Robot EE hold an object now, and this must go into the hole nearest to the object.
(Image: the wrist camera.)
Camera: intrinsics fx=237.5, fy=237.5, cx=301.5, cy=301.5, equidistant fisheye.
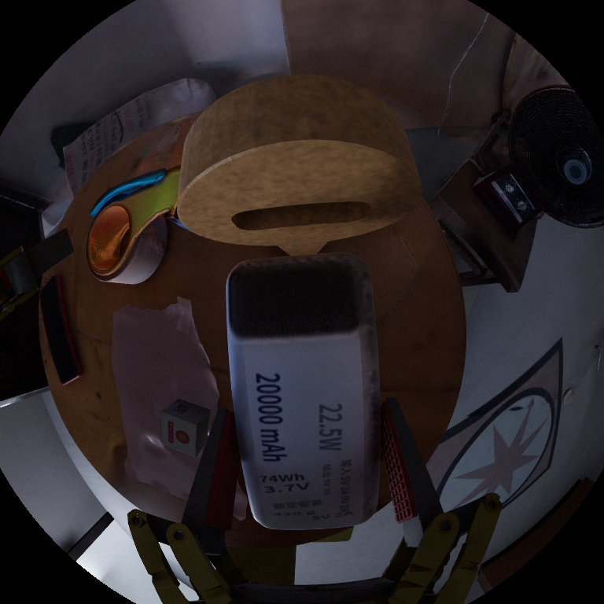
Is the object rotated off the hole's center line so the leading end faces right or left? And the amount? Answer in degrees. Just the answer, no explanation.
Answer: 1° right
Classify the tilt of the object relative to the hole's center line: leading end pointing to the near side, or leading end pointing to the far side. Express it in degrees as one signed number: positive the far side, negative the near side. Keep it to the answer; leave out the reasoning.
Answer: 8
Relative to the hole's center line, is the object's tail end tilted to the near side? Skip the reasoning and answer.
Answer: Yes
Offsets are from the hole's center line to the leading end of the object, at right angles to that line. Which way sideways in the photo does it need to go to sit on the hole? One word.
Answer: right
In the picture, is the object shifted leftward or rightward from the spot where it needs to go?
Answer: It's shifted leftward.
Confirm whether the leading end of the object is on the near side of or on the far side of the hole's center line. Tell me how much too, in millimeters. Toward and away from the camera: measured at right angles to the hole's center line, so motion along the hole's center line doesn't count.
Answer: 0.6 mm to the far side
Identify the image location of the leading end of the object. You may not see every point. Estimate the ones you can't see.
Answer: (296, 260)
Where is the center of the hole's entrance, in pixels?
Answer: (301, 216)
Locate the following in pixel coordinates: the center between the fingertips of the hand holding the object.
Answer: (307, 410)
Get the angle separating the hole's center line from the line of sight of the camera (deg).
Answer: 69
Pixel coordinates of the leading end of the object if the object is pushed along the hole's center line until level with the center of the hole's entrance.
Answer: (292, 217)
